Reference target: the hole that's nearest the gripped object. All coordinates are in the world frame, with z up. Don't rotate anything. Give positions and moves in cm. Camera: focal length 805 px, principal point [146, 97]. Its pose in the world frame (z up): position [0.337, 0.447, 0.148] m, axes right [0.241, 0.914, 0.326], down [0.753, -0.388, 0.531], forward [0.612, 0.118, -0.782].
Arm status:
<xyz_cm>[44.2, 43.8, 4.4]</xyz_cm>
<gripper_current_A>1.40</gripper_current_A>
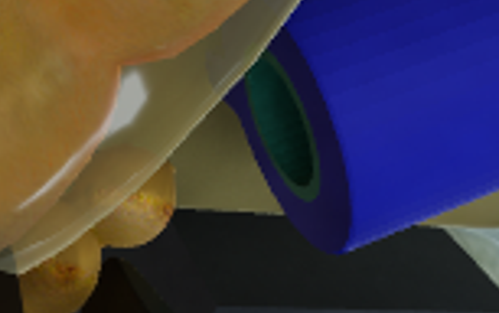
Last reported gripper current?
1.40 A
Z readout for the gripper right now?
4.4 cm
